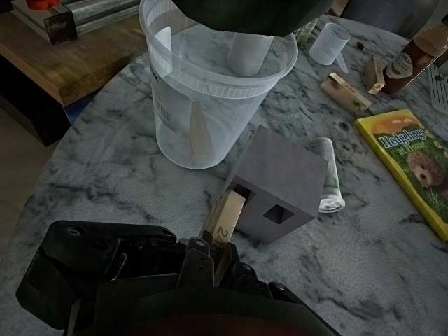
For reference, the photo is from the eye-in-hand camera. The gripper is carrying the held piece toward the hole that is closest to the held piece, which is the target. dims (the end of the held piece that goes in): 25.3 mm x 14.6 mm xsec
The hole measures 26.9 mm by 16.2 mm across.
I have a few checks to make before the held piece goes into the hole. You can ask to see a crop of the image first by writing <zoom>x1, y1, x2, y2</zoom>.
<zoom>170, 170, 270, 270</zoom>
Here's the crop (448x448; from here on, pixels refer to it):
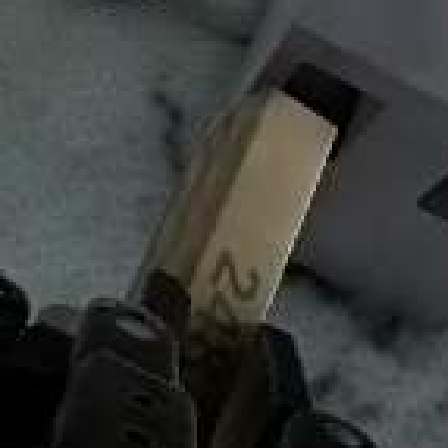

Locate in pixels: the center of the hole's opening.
(319, 113)

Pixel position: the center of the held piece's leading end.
(271, 119)

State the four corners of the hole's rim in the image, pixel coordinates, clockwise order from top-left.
(302, 59), (388, 104), (333, 162), (257, 122)

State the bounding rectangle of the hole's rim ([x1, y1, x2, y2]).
[257, 59, 388, 162]

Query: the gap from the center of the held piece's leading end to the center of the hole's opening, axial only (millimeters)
5.3

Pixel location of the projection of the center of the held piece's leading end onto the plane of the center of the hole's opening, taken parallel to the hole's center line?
(282, 95)

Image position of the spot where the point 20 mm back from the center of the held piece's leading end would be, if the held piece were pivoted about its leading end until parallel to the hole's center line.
(227, 216)

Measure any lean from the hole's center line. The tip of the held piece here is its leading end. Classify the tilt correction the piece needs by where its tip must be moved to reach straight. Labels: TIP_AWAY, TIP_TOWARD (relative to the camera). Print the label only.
TIP_AWAY

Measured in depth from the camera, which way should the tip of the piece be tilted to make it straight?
Away from the camera

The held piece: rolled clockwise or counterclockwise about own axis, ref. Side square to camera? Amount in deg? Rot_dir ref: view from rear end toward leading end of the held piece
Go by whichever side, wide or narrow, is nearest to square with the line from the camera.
21.0 deg clockwise

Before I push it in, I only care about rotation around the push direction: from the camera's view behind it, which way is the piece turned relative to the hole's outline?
Clockwise

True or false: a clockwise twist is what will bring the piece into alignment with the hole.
False

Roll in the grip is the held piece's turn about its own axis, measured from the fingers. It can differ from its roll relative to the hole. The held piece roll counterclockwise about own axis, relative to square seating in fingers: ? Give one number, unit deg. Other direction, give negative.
-14.4

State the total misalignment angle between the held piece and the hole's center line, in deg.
5.5

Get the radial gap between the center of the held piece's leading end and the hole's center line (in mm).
7.2
